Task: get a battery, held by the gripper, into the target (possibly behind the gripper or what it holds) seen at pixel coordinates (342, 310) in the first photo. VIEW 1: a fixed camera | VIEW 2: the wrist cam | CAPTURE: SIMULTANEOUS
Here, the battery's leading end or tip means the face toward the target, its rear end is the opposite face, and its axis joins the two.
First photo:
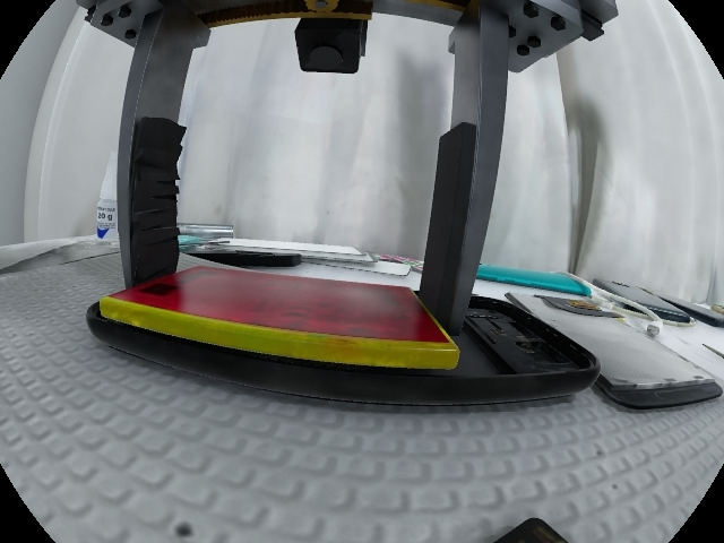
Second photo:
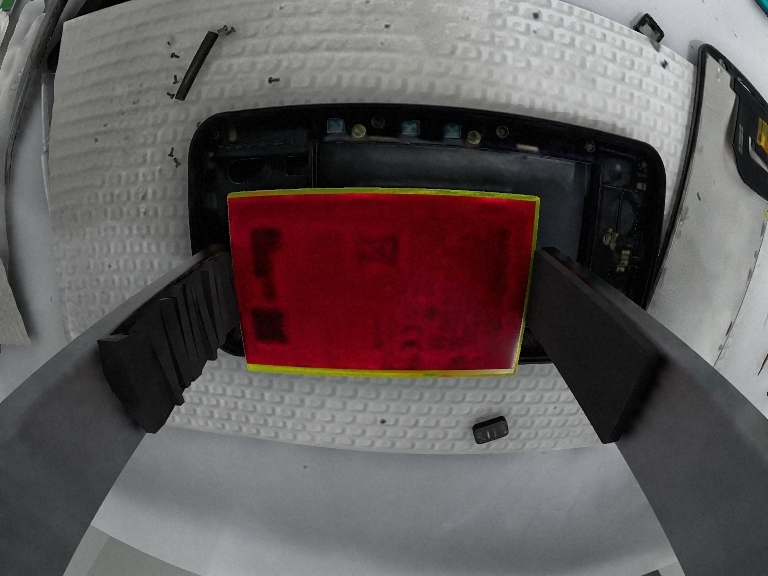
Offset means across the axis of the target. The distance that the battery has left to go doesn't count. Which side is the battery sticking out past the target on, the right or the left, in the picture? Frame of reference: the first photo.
left
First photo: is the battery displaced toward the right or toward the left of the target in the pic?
toward the left
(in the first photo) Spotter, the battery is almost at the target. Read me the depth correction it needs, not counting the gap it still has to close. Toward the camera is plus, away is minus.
-8 mm
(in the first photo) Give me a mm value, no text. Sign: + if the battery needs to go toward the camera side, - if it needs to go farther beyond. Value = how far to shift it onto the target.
-8
